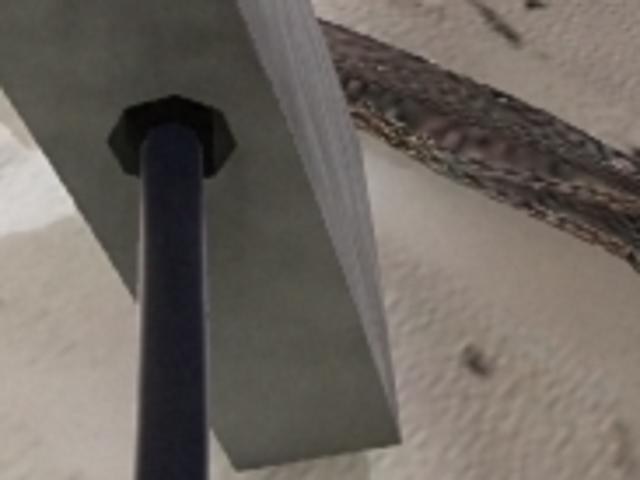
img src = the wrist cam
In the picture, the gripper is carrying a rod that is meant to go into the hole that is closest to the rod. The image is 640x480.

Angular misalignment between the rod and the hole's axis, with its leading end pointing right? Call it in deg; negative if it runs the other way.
0

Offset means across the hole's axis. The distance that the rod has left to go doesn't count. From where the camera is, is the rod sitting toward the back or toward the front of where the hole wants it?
front

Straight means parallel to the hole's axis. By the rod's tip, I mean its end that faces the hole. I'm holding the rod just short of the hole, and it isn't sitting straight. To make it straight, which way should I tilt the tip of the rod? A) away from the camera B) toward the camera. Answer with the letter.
B

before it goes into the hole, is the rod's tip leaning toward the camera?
no

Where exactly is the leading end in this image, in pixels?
[171, 146]

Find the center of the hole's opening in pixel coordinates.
[172, 142]

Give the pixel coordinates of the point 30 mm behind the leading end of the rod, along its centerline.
[173, 395]

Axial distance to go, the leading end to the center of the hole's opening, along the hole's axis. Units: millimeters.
2.4 mm

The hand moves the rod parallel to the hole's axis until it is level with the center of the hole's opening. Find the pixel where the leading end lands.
[171, 128]
